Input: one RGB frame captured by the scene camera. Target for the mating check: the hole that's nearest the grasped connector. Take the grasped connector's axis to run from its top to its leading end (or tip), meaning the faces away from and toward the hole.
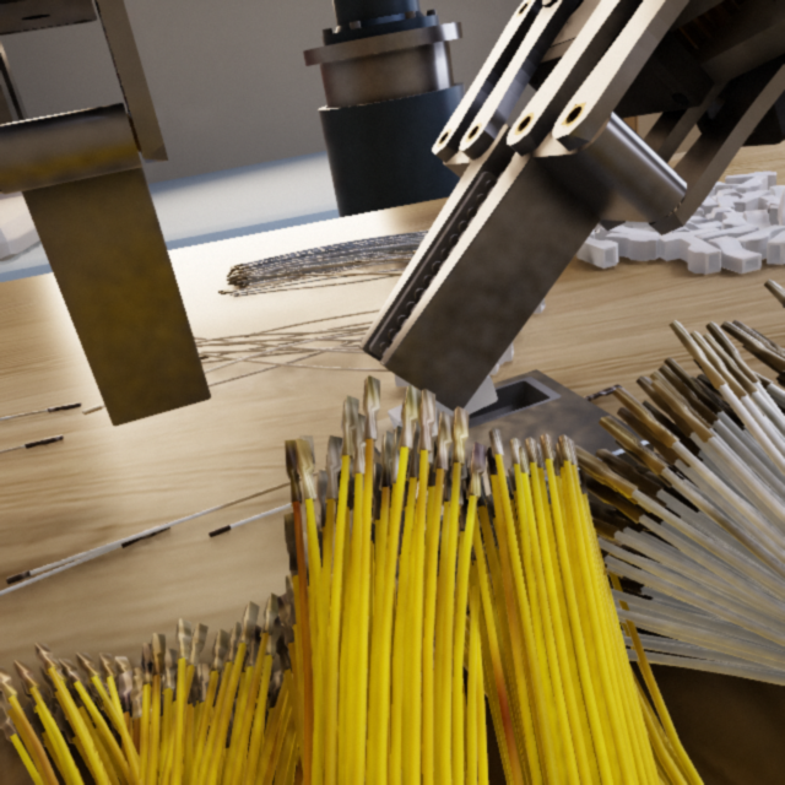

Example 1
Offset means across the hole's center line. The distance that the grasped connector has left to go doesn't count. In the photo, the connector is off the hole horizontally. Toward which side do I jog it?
The right side
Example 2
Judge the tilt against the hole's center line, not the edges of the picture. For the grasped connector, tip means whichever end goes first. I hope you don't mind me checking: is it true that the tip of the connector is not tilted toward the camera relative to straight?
No
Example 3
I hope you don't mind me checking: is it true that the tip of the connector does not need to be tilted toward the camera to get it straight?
Yes
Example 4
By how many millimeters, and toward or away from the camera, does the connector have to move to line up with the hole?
8.5 mm away from the camera.
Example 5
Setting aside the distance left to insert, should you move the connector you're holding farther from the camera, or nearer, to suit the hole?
Farther
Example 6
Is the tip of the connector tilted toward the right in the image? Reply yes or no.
yes
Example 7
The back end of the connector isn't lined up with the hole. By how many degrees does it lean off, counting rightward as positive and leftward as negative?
-10°
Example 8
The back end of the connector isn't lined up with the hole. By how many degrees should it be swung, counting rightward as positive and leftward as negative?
+10°
